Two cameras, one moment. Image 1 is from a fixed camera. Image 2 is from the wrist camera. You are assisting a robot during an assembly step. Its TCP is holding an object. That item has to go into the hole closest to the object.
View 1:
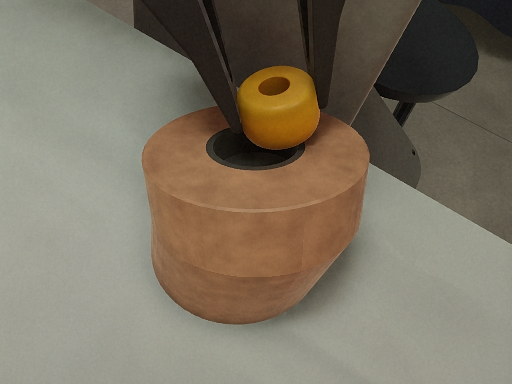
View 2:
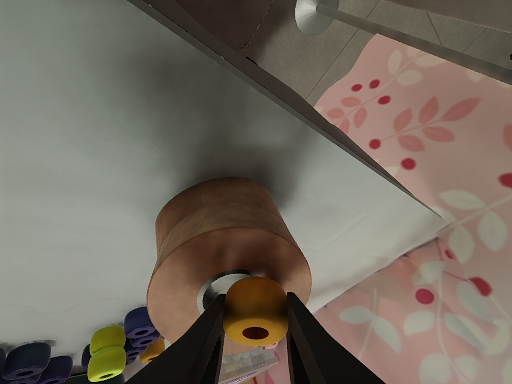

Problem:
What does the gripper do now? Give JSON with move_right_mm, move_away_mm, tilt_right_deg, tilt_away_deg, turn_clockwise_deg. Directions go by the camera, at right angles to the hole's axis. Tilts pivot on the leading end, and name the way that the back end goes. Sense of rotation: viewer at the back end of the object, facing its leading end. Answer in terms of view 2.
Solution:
{"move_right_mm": -10.8, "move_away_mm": 5.0, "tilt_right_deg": 13, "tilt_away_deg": -12, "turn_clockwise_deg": 0}
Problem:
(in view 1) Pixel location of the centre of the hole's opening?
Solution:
(255, 145)
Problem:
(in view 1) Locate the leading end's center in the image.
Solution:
(282, 127)
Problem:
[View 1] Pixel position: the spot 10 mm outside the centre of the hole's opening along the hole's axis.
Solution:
(255, 119)
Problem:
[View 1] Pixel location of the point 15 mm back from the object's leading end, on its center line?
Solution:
(275, 94)
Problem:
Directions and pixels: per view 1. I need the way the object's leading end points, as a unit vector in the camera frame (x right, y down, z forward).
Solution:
[0.19, 0.66, 0.73]
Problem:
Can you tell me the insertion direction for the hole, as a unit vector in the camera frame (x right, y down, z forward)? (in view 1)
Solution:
[0.01, 0.83, 0.55]
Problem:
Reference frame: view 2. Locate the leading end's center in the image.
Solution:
(256, 291)
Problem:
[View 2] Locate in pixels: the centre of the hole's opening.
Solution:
(234, 299)
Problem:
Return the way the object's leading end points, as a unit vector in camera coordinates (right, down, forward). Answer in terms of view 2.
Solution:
[0.02, -0.57, 0.82]
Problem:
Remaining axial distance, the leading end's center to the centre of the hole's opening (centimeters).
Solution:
0.34 cm
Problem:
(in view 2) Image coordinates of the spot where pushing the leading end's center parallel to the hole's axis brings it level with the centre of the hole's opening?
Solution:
(255, 286)
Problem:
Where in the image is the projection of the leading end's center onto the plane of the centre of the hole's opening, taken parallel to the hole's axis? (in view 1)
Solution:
(281, 136)
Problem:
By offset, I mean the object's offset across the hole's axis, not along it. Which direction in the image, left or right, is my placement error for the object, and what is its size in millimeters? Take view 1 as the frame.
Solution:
Right, 9.5 mm
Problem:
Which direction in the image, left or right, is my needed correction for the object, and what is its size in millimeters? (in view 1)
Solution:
Left, 9.5 mm
